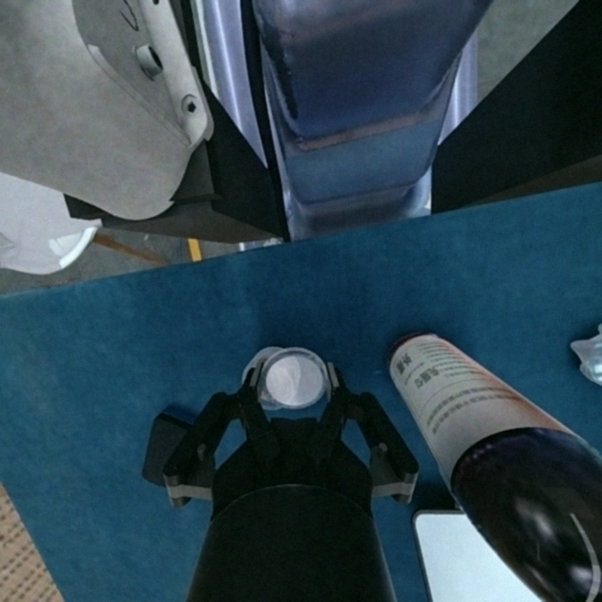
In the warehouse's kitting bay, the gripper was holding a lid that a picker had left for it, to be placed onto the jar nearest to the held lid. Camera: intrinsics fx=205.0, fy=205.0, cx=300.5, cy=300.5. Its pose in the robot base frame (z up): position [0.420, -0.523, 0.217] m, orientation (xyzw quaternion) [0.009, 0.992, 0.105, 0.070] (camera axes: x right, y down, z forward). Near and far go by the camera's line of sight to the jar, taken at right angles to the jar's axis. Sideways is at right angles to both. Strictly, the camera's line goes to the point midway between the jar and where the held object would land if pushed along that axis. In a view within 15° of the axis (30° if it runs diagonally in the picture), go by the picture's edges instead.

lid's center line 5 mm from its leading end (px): (294, 380)

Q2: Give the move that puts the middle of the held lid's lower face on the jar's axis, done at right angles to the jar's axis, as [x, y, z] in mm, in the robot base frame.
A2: [30.7, 19.7, 0.0]
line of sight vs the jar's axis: 39 degrees

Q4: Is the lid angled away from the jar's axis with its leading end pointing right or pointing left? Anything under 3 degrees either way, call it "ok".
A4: left

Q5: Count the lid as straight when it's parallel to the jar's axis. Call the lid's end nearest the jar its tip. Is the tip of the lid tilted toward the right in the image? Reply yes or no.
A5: no

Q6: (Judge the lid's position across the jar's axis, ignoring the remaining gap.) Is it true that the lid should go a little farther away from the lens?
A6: Yes
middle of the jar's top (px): (267, 387)
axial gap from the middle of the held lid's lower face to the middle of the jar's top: 9.7 mm
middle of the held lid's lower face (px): (294, 376)
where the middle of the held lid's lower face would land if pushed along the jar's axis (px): (296, 371)

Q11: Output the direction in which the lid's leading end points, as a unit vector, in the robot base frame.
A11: [0.16, -0.05, -0.99]

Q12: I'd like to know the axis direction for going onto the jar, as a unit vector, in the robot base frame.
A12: [0.00, 0.00, -1.00]

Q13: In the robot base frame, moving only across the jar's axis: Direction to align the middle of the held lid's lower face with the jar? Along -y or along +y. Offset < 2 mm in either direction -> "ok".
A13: +y
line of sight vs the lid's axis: 35 degrees
